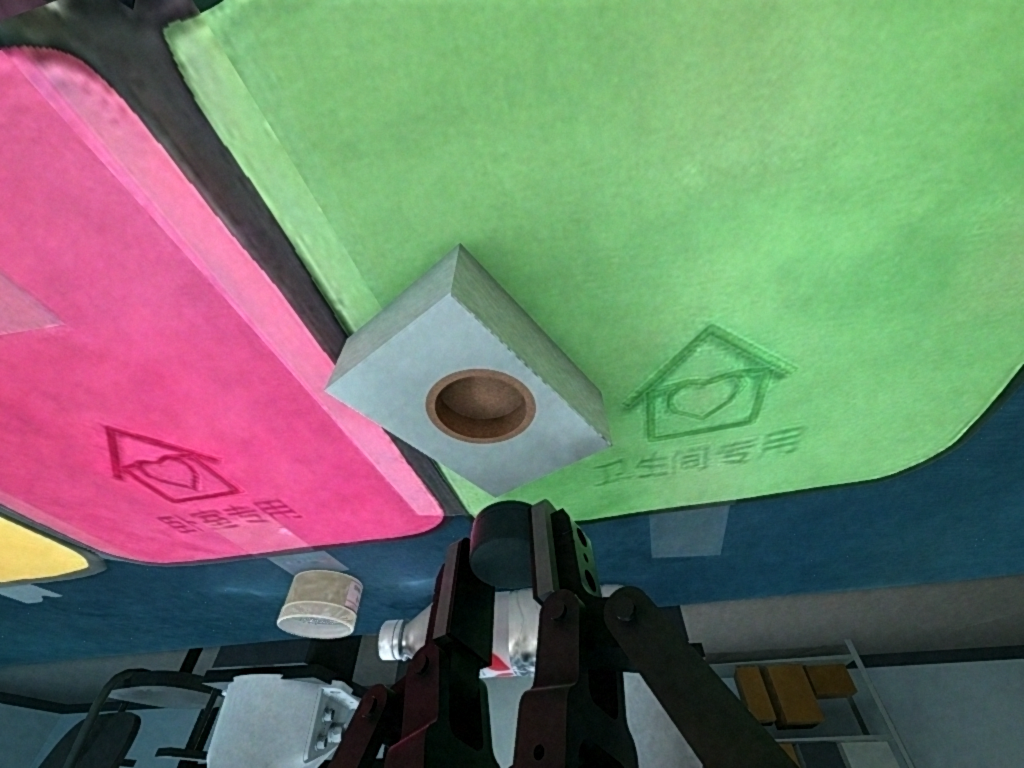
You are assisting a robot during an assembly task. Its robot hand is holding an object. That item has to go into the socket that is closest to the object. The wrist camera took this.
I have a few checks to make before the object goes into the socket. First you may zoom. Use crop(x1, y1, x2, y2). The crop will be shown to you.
crop(300, 330, 600, 630)
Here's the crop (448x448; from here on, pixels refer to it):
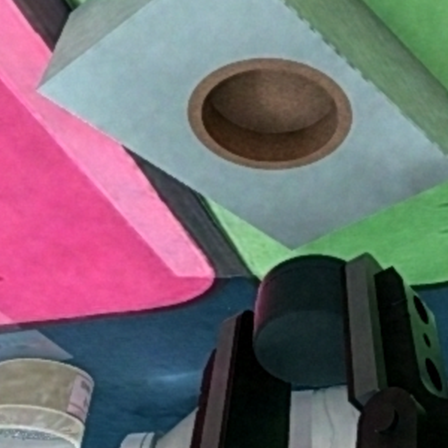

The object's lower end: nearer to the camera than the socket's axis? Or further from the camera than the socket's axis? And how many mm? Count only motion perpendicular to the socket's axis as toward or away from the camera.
33 mm further

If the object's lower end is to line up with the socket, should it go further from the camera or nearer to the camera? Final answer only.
Nearer

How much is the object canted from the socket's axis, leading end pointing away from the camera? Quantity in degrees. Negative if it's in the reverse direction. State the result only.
14

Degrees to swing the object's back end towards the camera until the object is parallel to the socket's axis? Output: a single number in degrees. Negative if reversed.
-14
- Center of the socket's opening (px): (270, 118)
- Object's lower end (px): (315, 292)
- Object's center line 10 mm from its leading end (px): (314, 325)
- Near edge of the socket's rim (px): (269, 68)
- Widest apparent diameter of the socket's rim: 137 px
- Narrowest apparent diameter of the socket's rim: 93 px
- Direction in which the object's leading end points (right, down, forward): [0.01, -0.51, 0.86]
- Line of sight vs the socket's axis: 48 deg
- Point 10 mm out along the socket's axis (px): (268, 149)

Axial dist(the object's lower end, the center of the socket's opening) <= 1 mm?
No
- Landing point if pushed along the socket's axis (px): (315, 195)
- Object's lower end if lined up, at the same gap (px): (263, 220)
